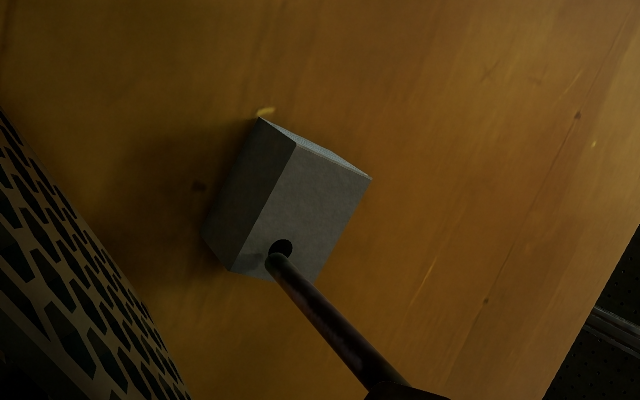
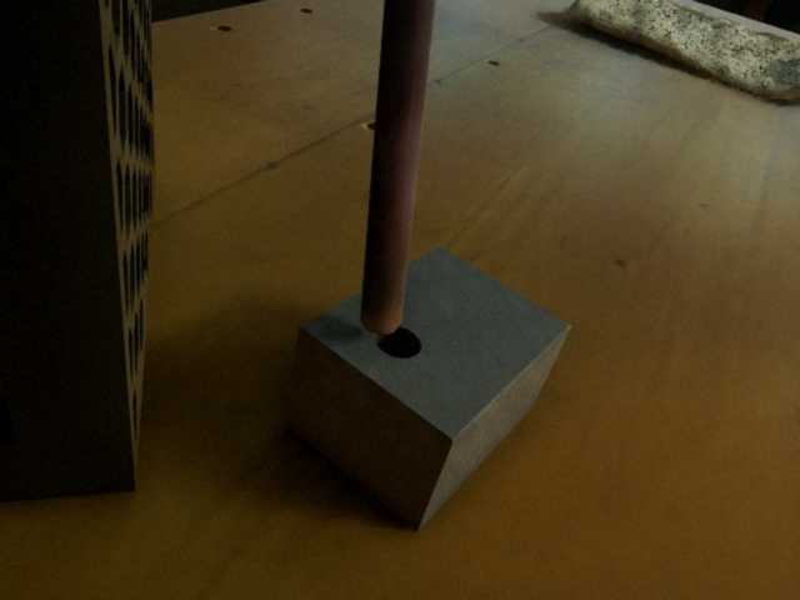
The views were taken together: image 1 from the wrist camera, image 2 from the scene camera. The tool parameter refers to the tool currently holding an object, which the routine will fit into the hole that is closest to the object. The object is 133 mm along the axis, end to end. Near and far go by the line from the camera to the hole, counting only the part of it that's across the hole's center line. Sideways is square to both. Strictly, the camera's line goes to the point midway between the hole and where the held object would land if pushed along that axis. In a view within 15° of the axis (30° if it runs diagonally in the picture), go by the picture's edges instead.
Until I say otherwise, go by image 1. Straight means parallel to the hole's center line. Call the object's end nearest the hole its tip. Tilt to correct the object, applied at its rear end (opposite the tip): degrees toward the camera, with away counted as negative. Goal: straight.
-14°
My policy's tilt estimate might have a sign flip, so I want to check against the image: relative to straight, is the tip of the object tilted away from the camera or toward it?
The tip is tilted away from the camera.
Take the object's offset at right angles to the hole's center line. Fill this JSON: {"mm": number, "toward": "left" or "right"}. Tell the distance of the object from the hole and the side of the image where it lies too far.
{"mm": 4.6, "toward": "left"}
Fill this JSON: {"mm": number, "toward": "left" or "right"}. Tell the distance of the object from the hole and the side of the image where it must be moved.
{"mm": 4.6, "toward": "right"}
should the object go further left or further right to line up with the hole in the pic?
further right
